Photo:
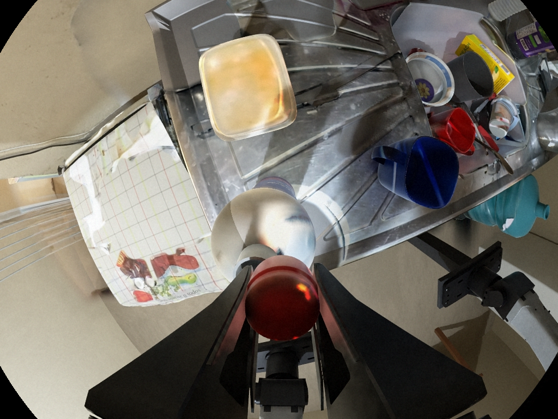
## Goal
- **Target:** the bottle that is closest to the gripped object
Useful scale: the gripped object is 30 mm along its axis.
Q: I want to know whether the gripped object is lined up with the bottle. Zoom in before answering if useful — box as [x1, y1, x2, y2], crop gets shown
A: [190, 240, 350, 400]
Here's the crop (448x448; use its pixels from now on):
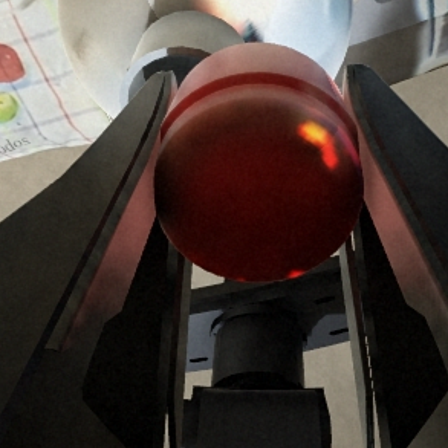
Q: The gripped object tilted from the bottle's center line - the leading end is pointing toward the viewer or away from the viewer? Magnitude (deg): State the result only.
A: away, 14 degrees
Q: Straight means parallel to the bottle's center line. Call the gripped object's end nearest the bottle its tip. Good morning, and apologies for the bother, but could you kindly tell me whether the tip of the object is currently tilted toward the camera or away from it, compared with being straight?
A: Away
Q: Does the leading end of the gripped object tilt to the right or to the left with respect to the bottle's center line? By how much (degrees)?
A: right, 1 degree
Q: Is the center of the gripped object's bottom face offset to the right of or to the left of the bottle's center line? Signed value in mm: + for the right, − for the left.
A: 13
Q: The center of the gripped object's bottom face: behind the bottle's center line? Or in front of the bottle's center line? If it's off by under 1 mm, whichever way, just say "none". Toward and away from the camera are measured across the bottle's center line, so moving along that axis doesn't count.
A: in front
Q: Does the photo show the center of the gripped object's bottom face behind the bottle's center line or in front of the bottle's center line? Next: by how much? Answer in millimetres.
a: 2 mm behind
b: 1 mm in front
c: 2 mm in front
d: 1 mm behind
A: c
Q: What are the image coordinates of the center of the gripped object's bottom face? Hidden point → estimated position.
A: [258, 123]
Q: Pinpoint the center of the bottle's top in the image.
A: [183, 104]
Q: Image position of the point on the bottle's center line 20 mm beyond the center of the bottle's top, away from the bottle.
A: [167, 173]
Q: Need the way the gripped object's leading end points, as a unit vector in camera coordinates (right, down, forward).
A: [0.01, 0.02, 1.00]
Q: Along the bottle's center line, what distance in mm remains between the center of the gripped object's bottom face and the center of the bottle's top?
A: 6 mm
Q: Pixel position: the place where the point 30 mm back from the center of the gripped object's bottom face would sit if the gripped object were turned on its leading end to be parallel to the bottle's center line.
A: [257, 250]
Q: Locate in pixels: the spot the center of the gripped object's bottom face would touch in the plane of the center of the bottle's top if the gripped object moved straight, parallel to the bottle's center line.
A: [258, 105]
